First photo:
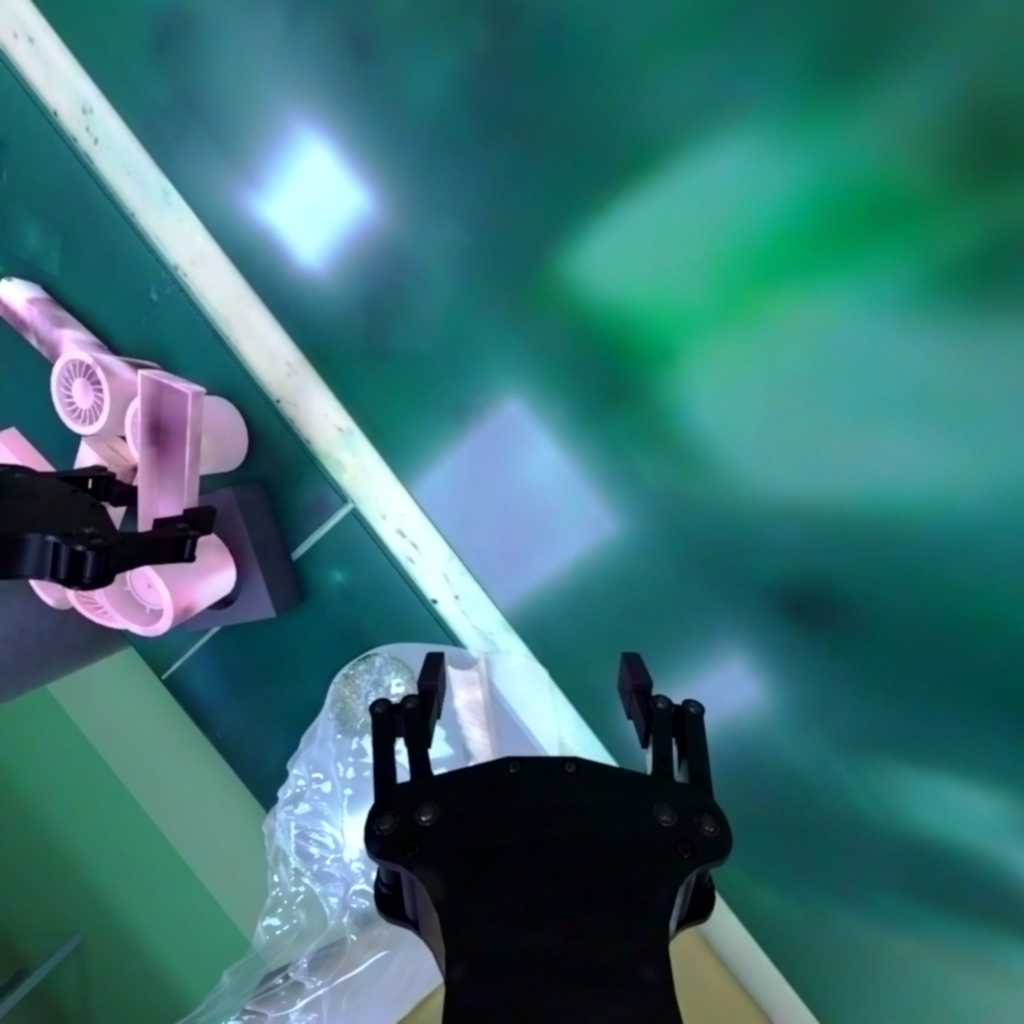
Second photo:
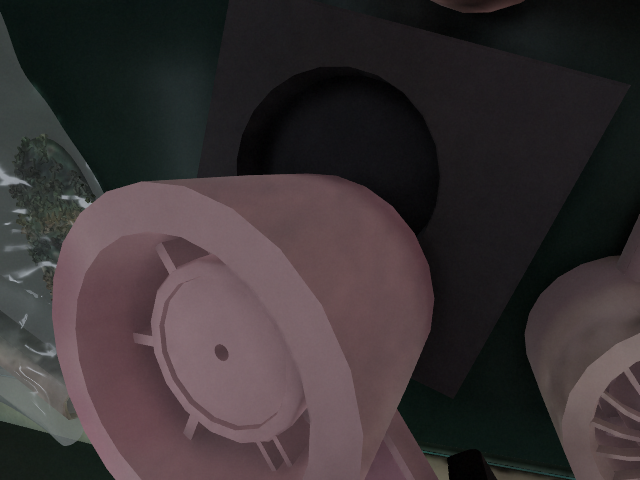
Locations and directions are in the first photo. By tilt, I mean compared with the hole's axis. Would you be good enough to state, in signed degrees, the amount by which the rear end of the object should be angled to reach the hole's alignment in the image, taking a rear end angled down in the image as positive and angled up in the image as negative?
-7°
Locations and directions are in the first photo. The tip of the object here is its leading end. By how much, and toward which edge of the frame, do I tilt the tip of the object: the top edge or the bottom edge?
7° toward the bottom edge
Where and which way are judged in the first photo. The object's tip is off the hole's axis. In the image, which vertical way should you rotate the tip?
Down
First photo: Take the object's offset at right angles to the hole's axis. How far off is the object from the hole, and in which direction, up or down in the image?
9.8 mm up
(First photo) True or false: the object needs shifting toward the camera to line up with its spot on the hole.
False
